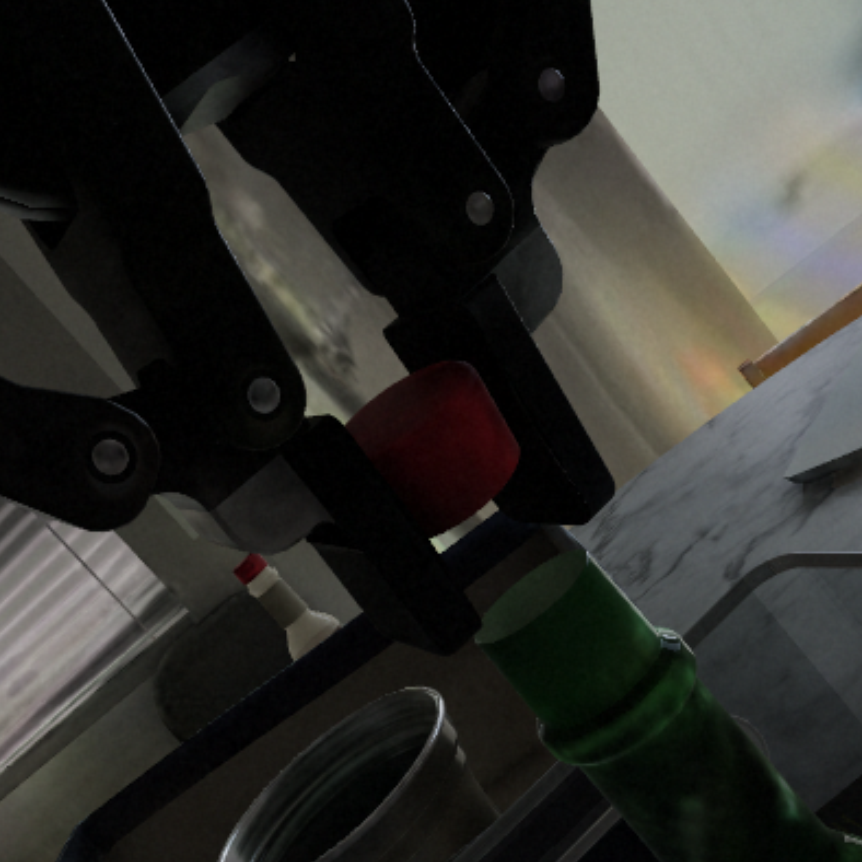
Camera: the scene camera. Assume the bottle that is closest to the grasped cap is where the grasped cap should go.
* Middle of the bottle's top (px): (529, 596)
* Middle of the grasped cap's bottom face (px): (445, 489)
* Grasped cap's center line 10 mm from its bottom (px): (409, 435)
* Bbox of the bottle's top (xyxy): [473, 548, 589, 644]
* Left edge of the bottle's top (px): (473, 641)
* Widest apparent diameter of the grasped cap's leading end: 170 px
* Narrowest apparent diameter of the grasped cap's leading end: 69 px
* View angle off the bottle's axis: 73 degrees
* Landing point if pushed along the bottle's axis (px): (535, 596)
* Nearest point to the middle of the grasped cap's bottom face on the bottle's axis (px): (440, 491)
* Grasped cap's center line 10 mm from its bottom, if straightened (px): (400, 436)

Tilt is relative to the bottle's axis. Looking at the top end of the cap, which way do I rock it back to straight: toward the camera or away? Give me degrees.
Away from the camera, 16°

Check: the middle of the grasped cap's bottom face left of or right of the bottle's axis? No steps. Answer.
Right

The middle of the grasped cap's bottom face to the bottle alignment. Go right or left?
Left

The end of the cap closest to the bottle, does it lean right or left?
It leans left.

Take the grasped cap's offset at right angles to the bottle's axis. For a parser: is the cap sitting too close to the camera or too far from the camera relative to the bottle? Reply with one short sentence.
It is too close to the camera.

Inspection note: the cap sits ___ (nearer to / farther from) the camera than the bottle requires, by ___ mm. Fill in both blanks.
Nearer to, 2 mm
